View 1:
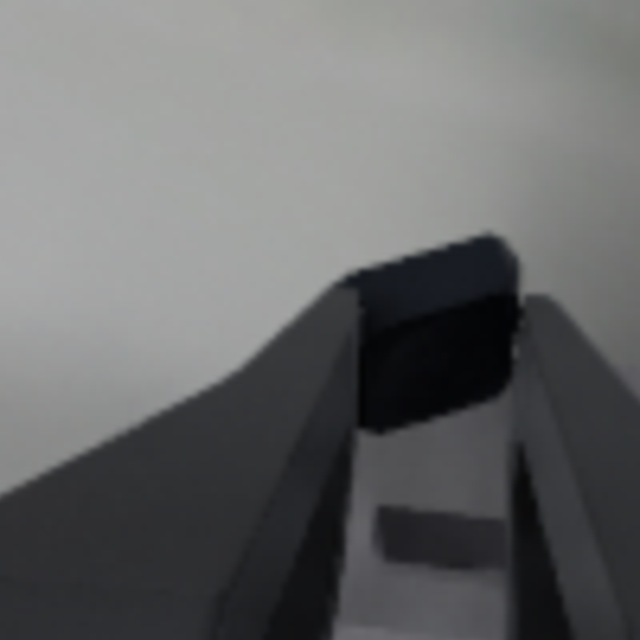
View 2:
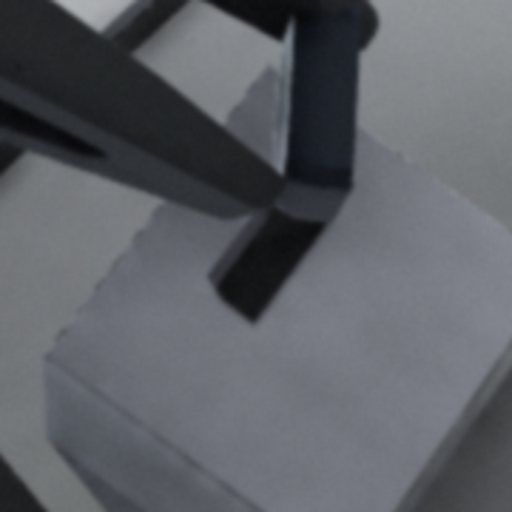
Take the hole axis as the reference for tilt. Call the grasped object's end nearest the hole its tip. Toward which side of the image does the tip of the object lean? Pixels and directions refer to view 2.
Left
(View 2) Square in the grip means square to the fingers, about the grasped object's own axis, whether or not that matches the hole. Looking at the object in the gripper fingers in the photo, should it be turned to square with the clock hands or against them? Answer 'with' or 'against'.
with
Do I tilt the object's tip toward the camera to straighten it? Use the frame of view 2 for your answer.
Yes.
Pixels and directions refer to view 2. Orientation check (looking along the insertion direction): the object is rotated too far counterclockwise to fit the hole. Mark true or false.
True
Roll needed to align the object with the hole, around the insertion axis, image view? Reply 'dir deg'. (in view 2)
cw 32
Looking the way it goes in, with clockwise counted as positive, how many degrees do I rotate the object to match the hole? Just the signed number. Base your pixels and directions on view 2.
+32
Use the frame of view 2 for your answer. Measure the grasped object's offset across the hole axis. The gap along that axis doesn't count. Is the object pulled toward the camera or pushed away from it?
pushed
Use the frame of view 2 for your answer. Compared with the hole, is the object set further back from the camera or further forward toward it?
Further back
